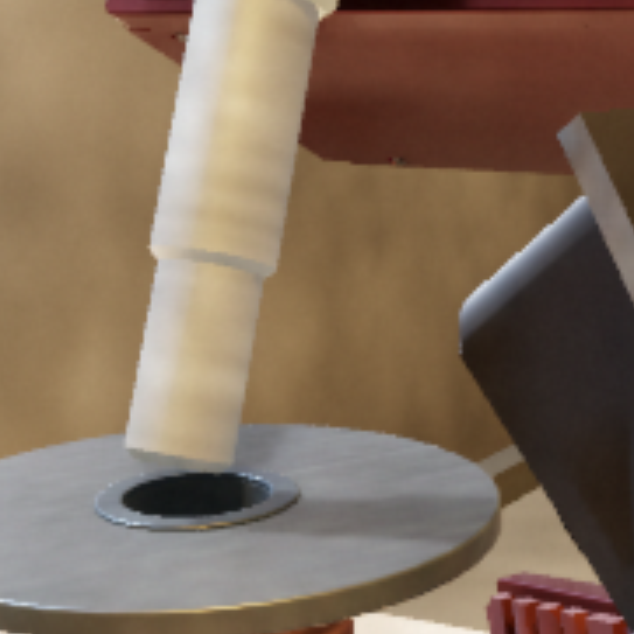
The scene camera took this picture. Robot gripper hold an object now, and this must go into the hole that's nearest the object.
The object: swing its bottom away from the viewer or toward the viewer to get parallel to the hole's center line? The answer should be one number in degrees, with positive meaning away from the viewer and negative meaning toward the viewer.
+14
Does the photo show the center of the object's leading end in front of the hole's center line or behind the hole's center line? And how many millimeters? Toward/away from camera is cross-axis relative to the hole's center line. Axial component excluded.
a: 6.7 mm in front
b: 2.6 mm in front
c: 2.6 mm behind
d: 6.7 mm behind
b
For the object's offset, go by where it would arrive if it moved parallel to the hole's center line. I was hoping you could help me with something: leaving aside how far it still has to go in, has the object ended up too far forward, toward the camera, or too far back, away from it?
forward
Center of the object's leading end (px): (176,466)
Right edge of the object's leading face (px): (231,475)
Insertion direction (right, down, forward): [0.05, 1.00, 0.06]
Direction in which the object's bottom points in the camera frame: [-0.16, 0.97, -0.20]
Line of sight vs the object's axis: 89°
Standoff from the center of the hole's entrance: 3.4 mm
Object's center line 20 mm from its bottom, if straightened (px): (165,245)
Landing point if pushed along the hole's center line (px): (178,503)
